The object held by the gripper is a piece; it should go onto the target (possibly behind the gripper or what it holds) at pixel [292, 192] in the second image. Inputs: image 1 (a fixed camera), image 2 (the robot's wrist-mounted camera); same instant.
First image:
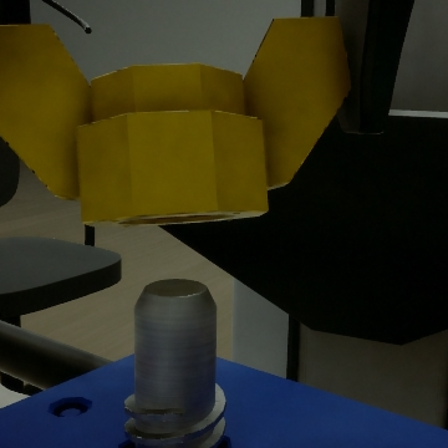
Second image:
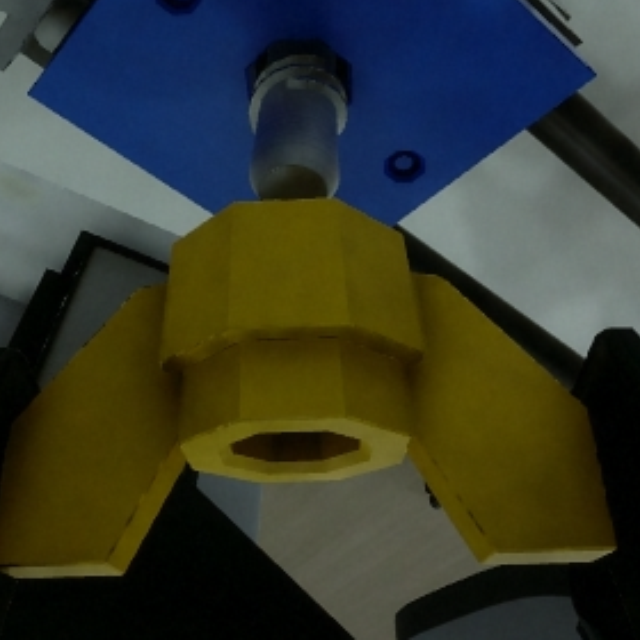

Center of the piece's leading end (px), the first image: (177, 221)
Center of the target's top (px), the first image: (176, 287)
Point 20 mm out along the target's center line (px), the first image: (176, 184)
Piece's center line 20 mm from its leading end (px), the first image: (170, 119)
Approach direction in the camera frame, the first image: [-0.03, 0.98, 0.20]
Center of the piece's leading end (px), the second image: (288, 259)
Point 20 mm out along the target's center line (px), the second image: (286, 285)
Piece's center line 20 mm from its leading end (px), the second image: (293, 395)
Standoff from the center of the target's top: 12 mm
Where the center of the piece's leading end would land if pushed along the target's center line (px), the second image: (292, 205)
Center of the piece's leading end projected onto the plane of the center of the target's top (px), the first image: (177, 282)
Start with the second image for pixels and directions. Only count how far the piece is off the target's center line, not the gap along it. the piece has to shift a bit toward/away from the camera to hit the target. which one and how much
toward, 3 mm
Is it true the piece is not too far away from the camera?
No
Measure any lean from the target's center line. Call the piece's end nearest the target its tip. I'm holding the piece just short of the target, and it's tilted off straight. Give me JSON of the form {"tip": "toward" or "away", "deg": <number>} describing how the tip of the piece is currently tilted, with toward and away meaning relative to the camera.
{"tip": "toward", "deg": 14}
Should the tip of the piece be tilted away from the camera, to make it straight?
Yes
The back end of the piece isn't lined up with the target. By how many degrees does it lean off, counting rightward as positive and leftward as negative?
+5°
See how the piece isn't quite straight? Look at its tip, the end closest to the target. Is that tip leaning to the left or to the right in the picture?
Left
